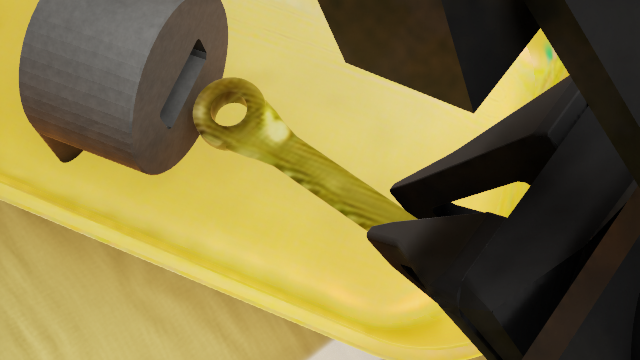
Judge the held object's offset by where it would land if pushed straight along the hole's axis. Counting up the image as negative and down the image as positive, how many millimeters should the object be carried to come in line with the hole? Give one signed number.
-1.1 mm
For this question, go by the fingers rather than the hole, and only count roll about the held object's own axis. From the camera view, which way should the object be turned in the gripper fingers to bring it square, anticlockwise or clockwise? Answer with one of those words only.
clockwise
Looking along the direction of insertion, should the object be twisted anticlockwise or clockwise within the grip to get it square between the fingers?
clockwise
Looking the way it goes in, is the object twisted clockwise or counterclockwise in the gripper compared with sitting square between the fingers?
It's twisted counterclockwise in the gripper.
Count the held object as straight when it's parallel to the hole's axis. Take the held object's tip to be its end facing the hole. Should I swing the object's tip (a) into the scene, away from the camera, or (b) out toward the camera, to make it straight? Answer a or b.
b
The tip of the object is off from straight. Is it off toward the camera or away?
away
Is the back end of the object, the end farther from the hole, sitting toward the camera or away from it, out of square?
Toward the camera
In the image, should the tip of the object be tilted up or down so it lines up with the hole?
down
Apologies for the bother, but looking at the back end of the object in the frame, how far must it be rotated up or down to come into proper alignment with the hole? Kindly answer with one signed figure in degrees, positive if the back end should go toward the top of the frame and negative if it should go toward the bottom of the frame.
+13°
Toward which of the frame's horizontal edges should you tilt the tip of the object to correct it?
Toward the bottom edge
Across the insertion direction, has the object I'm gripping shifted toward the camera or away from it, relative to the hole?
It has shifted away from the camera.
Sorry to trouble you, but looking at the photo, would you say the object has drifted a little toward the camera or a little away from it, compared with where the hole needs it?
away
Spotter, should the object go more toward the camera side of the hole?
Yes
